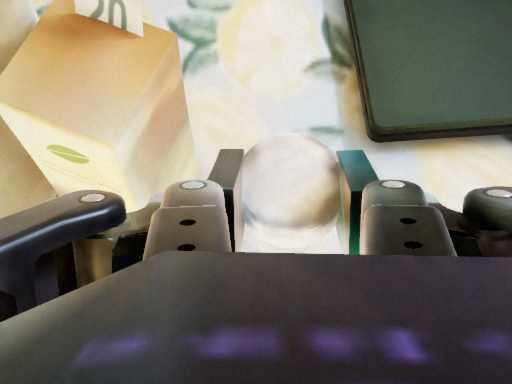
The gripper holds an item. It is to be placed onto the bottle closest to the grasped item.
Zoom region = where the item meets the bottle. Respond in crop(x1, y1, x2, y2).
crop(190, 110, 380, 300)
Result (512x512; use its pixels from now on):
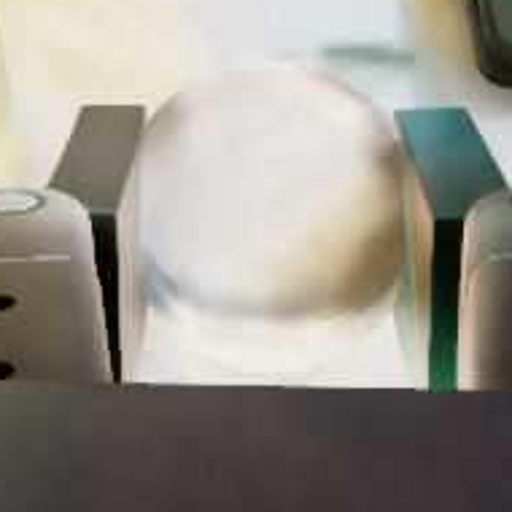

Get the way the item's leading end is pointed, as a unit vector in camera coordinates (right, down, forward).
[0.04, 0.36, 0.93]

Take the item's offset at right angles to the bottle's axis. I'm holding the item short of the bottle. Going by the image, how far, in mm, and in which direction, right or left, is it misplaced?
2 mm, left

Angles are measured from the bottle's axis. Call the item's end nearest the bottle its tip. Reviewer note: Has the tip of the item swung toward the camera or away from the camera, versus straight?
The tip has swung 5° away from the camera.

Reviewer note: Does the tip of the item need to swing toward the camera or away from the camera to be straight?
The tip needs to swing 5° toward the camera.

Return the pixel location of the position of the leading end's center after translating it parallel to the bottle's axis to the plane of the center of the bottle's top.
(267, 255)

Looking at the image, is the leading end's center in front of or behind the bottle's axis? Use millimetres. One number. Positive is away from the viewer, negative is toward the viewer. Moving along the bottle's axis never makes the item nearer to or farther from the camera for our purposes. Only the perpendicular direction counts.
5

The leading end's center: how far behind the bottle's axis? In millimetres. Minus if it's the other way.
5

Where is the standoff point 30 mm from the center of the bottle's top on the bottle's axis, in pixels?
(309, 168)

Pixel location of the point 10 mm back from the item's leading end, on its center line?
(270, 206)

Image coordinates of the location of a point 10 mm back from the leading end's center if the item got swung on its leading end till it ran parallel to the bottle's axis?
(276, 200)

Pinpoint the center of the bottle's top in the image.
(283, 300)

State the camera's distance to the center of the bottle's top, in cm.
16.3 cm

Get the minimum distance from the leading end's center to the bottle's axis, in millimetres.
5 mm
